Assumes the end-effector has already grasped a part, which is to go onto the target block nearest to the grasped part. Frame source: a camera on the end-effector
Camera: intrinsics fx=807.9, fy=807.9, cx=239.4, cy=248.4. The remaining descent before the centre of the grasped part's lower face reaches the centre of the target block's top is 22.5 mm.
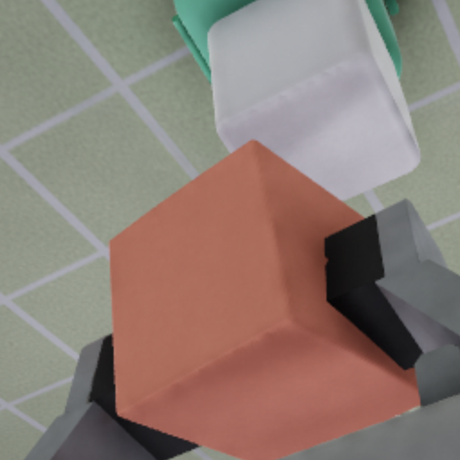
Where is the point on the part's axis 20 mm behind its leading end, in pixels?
[261, 331]
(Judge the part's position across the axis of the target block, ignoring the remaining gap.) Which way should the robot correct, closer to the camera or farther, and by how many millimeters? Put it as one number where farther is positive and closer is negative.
+2.7 mm
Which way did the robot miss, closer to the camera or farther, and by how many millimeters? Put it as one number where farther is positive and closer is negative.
-2.7 mm
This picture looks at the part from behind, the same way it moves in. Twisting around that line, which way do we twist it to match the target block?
Clockwise.
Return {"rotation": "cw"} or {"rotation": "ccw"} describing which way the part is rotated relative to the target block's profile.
{"rotation": "ccw"}
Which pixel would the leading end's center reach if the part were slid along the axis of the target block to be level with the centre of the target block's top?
[238, 153]
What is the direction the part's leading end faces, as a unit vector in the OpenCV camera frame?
[-0.10, -0.78, 0.62]
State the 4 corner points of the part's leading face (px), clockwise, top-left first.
[106, 242], [252, 132], [385, 228], [244, 314]
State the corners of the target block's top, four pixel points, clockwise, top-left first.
[205, 128], [370, 49], [427, 168], [280, 231]
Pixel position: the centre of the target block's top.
[320, 149]
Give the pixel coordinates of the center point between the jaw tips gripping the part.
[259, 297]
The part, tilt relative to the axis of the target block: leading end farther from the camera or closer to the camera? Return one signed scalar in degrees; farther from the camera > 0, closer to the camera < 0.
-5.4
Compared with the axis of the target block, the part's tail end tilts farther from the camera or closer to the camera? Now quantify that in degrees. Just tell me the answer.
5.4° farther
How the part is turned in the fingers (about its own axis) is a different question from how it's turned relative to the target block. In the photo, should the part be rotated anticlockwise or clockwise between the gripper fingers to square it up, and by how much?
It should be rotated 11.7° clockwise between the fingers.
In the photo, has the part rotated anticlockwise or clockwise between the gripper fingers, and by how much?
It has rotated 11.7° anticlockwise between the fingers.
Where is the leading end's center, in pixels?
[248, 235]
